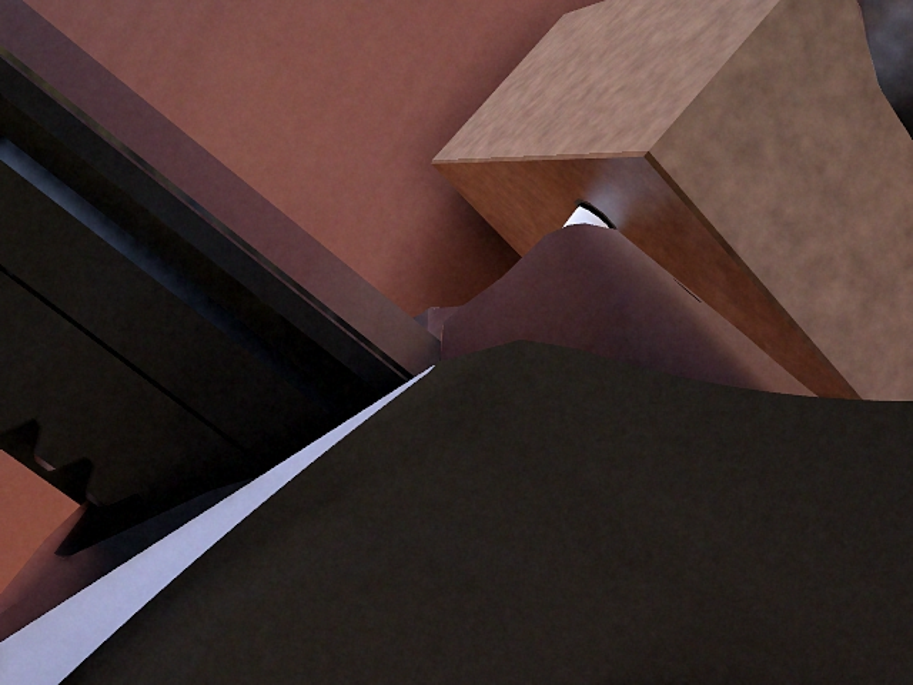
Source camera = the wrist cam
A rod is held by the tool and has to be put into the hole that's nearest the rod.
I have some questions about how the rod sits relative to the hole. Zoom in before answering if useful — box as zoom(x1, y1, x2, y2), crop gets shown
zoom(560, 120, 710, 270)
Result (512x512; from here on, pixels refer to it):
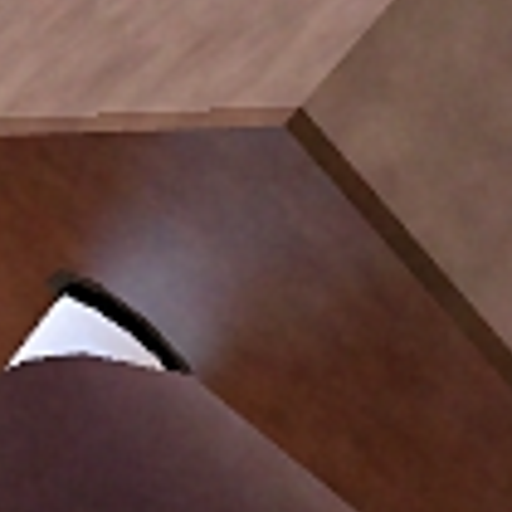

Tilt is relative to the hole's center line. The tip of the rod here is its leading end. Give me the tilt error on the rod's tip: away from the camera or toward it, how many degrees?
Toward the camera, 5°

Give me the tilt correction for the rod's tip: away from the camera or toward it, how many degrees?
Away from the camera, 5°

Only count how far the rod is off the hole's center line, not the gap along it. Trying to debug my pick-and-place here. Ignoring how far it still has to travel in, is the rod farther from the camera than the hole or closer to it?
Closer
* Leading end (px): x=114, y=340
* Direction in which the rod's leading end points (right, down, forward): [0.61, -0.79, 0.02]
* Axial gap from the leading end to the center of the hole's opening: 1.0 mm
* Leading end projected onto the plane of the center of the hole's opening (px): x=131, y=320
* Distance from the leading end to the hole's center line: 2.4 mm
